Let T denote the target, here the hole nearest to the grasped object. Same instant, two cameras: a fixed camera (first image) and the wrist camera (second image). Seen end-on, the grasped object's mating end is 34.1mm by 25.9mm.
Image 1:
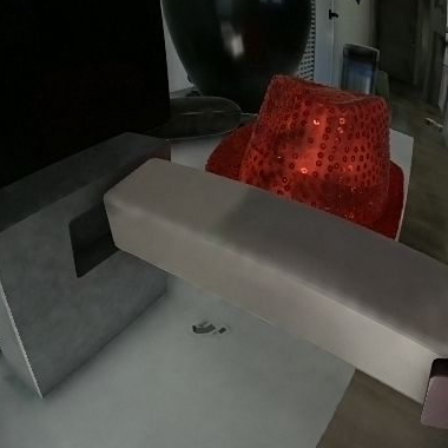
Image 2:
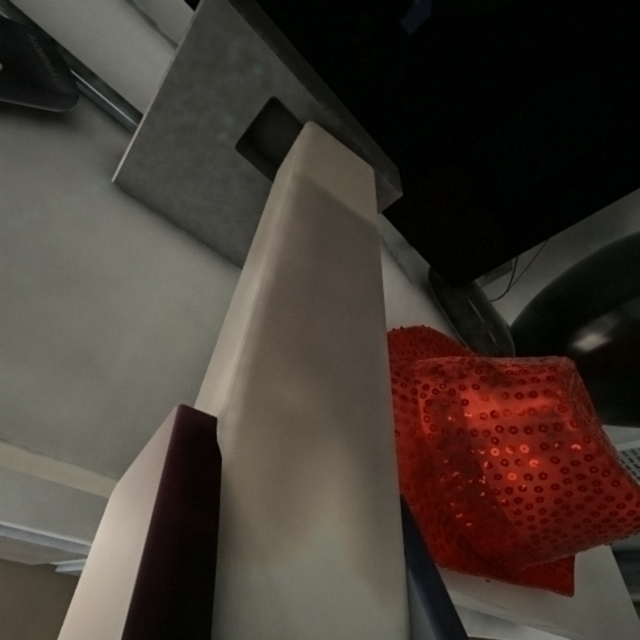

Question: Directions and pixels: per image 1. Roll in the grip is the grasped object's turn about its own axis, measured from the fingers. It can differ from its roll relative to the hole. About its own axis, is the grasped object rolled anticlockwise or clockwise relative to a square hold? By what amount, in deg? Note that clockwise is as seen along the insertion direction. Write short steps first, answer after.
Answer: Across its leading end, its midline runs from (106, 221) to (154, 181)
Square in the fingers, that would run from (105, 218) to (155, 183)
So it's rolled about 5° anticlockwise
Final answer: anticlockwise, 5°

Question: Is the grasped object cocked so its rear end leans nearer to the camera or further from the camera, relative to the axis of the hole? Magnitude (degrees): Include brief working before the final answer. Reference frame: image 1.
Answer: If it were straight, the grasped object would be seen about 55° from end-on
It's seen about 54° from end-on
Its rear end leans 55 - 54 = 1° nearer to the camera, so its leading end points further from the camera
Final answer: nearer, 1°

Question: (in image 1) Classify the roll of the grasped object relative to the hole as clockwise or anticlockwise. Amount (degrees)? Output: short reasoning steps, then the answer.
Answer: Across its leading end, its midline runs from (106, 221) to (154, 181)
Matched to the hole, that would run from (105, 215) to (155, 186)
So it's rolled about 10° anticlockwise
Final answer: anticlockwise, 10°

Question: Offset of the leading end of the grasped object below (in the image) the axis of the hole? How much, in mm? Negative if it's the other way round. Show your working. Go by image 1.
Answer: Leading end at (132, 199), hole at (104, 231)
Gap along the axis ≈ 2.3 mm
Pushed straight in, it lands at (127, 198)
Its miss has a component of 39.4 px toward the top of the picture
Scale that way ≈ 2.39 px/mm
Offset = 39.4 / 2.39 = 16.5 mm
Final answer: -16.5

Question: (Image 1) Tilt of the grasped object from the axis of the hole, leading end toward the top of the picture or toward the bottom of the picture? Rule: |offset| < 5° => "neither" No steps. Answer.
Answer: neither

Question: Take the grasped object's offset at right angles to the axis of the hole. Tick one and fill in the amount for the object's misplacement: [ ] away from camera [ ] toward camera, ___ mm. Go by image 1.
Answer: Away from camera, 6.3 mm

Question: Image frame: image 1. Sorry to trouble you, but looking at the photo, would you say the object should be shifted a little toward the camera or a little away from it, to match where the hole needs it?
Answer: toward
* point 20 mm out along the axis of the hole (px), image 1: (143, 249)
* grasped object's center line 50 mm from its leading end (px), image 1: (239, 242)
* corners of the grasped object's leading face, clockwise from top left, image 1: (99, 195), (150, 155), (158, 204), (112, 244)
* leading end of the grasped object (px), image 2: (325, 169)
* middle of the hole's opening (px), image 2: (286, 155)
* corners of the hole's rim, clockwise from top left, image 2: (273, 93), (339, 162), (297, 204), (233, 147)
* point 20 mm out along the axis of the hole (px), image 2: (279, 177)
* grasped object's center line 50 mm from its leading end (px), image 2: (315, 234)
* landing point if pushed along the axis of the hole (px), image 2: (326, 166)

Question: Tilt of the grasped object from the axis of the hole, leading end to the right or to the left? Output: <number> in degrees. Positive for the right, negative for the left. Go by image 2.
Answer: +1
